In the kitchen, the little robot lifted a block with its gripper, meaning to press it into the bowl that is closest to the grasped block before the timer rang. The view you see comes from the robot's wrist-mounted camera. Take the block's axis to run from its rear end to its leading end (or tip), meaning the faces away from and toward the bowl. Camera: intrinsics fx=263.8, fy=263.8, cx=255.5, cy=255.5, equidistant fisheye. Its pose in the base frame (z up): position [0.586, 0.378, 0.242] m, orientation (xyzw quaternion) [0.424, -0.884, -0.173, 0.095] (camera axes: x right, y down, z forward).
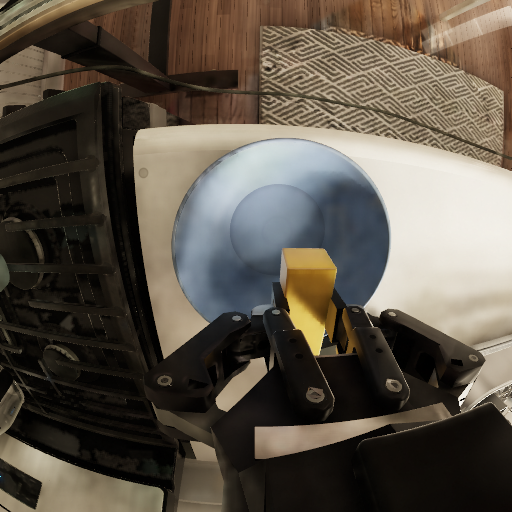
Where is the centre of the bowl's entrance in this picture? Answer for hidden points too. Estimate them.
[286, 258]
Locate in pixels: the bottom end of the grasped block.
[297, 303]
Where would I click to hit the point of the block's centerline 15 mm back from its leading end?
[301, 316]
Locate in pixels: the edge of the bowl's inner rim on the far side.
[310, 339]
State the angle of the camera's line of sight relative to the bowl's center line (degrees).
25
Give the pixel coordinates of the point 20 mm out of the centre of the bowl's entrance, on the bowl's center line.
[290, 270]
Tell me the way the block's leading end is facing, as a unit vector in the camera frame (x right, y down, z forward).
[-0.02, -0.42, 0.91]
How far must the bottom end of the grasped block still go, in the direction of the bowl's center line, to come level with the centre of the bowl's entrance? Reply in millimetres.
25.2 mm
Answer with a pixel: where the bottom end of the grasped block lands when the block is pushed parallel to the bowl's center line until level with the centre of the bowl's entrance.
[292, 285]
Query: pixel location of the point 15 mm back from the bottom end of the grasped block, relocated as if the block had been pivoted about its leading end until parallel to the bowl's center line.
[301, 315]
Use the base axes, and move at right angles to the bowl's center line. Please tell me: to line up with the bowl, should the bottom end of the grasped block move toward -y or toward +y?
-y
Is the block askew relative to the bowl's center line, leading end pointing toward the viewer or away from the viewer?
toward
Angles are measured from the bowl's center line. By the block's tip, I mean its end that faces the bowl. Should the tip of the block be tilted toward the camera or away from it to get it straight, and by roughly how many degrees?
Away from the camera, 2°
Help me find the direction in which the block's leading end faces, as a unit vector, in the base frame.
[0.03, -0.02, -1.00]
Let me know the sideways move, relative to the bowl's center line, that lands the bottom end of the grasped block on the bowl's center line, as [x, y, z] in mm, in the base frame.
[20.5, -9.5, 0.0]
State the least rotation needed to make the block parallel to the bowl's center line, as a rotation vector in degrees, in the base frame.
[1, 2, 0]
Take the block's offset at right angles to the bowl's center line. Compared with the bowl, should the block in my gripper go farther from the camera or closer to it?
It should go closer to the camera.
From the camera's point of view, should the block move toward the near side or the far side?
Toward the near side.
